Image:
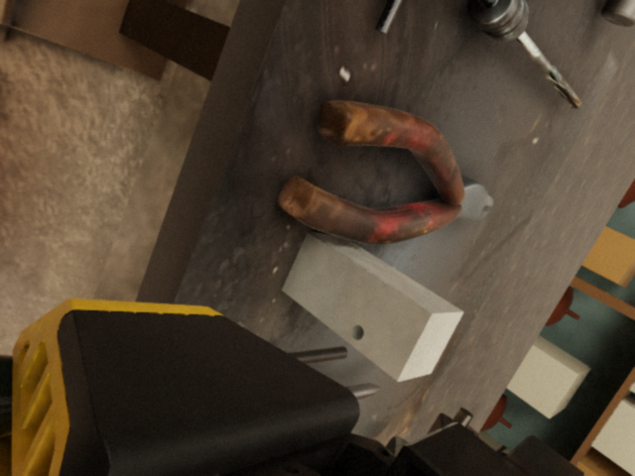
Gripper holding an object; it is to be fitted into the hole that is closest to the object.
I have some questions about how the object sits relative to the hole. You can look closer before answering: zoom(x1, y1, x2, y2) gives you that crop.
zoom(290, 290, 410, 410)
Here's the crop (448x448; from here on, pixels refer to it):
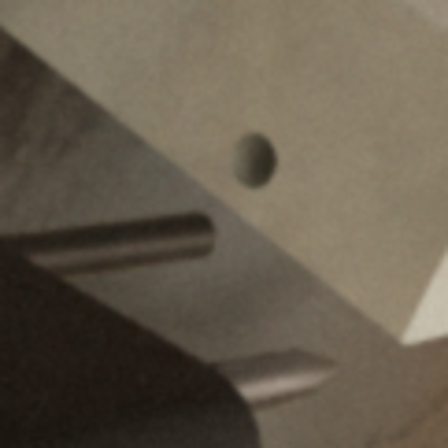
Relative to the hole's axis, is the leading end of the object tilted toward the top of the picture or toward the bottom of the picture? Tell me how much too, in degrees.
Down, 1°
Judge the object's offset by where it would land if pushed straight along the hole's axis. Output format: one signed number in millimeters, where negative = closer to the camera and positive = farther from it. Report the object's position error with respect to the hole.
-1.9
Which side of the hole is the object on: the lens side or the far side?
the lens side
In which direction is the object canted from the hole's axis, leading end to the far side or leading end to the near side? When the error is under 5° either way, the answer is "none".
none
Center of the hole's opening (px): (253, 160)
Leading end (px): (200, 235)
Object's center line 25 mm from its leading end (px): (48, 249)
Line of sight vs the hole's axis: 34°
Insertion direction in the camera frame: [0.61, 0.09, 0.78]
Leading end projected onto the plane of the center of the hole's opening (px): (275, 224)
